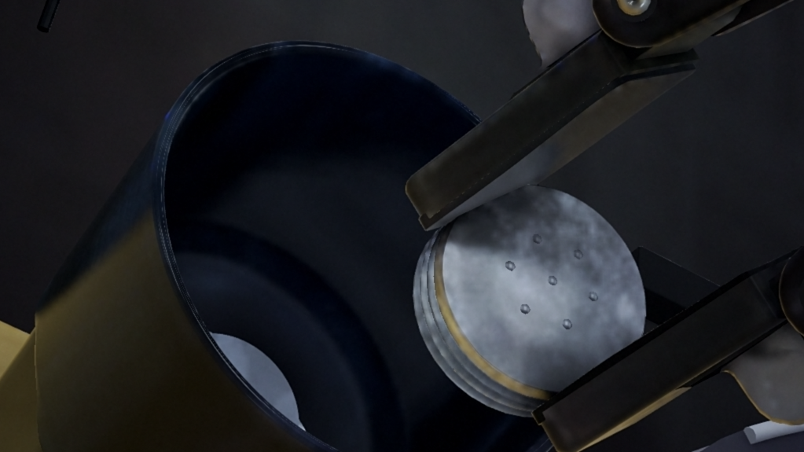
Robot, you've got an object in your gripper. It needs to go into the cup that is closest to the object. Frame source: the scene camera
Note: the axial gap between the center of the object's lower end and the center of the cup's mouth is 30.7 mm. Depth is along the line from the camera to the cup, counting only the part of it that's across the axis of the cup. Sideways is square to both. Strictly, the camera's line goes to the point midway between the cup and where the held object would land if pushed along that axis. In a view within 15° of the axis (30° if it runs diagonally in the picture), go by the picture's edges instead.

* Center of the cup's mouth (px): [382, 252]
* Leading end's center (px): [517, 310]
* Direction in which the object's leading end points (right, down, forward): [-0.37, 0.42, 0.83]
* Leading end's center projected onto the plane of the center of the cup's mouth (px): [396, 410]
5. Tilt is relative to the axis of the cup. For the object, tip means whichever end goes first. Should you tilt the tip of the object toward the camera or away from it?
toward
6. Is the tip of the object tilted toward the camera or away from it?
away
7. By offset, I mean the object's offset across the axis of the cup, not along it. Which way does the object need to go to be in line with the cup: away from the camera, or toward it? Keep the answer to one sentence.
It needs to go away from the camera.
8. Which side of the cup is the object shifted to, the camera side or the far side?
The camera side, 19 mm.
